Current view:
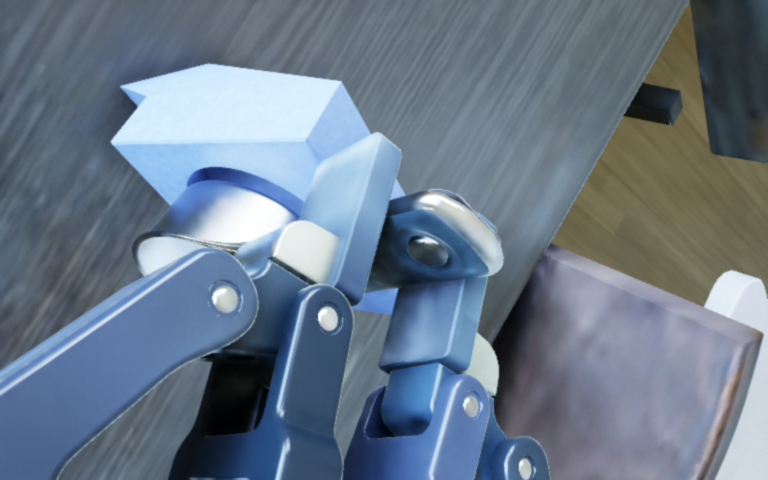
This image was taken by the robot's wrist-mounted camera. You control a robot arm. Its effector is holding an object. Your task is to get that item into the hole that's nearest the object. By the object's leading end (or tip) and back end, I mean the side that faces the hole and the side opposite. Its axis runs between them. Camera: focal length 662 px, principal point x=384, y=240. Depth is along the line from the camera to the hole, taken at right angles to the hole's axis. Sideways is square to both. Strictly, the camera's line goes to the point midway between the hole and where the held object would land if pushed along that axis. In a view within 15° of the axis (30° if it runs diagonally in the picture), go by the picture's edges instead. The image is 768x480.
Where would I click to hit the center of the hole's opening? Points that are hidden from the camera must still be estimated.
x=265, y=226
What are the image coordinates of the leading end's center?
x=258, y=234
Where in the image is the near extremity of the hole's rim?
x=287, y=190
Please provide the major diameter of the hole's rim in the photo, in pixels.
177
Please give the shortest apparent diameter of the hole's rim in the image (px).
76
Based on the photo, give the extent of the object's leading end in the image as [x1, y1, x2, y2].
[184, 177, 333, 282]
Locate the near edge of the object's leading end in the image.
x=279, y=198
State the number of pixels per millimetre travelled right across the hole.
3.2
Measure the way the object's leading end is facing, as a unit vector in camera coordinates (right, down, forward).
[0.36, -0.77, 0.52]
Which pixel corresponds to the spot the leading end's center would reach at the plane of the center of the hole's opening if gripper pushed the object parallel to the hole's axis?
x=261, y=228
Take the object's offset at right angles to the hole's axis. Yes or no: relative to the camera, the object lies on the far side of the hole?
Yes
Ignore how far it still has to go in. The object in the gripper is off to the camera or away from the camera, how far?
Away from the camera, 3 mm.
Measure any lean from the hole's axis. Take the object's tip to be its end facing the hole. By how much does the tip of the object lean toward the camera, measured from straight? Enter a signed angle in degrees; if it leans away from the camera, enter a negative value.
-2°
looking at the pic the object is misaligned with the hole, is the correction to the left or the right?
to the right
